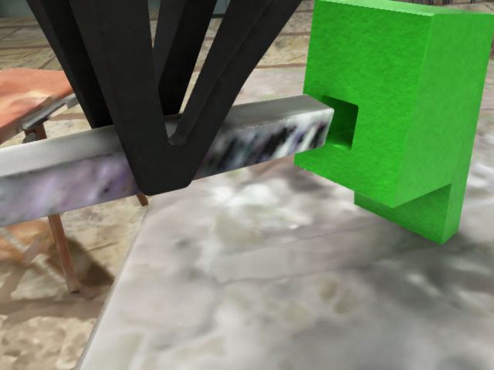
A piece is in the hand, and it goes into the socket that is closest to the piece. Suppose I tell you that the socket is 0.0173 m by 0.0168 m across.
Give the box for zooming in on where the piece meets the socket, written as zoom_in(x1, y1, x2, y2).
zoom_in(160, 10, 390, 240)
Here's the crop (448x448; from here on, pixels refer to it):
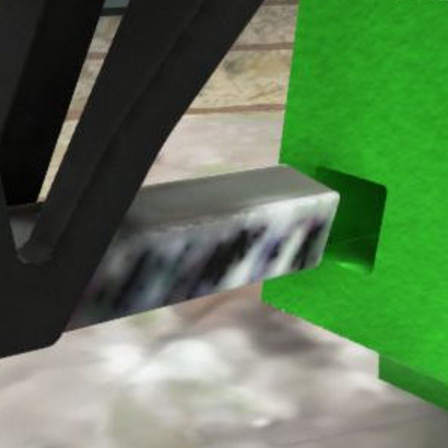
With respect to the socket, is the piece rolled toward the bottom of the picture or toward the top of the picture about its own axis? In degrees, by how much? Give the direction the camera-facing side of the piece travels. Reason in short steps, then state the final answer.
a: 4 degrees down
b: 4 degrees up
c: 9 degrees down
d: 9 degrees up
Across its leading end, its midline runs from (294, 250) to (314, 176)
Matched to the socket, that would run from (299, 253) to (309, 174)
So it's rolled about 9° toward the bottom of the picture
Answer: c
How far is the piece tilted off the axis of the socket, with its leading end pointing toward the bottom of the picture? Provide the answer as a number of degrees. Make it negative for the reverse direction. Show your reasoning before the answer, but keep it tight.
Leading end at (304, 214)
30 mm back along its center line: (187, 240)
If it were straight, that would be at (187, 237)
The difference has a component of 2.4 px toward the bottom of the picture
At about 5.97 px/mm, that's 2.4 / 5.97 = 0.4 mm
Its rear end leans asin(0.4 / 30) = 1° that way, so its leading end points toward the top of the picture
Answer: -1
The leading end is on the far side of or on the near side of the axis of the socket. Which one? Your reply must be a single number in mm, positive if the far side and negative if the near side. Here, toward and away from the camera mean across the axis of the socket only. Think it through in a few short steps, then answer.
Leading end at (304, 214), socket at (344, 220)
Gap along the axis ≈ 4.7 mm
Pushed straight in, it lands at (320, 211)
Its miss has a component of 21.4 px to the far side
Scale that way ≈ 4.14 px/mm
Offset = 21.4 / 4.14 = 5.2 mm
Answer: +5.2
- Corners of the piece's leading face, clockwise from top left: (285, 161), (344, 193), (322, 268), (267, 234)
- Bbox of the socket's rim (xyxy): [303, 164, 388, 278]
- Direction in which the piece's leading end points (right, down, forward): [0.74, -0.22, 0.63]
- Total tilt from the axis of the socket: 1 degree
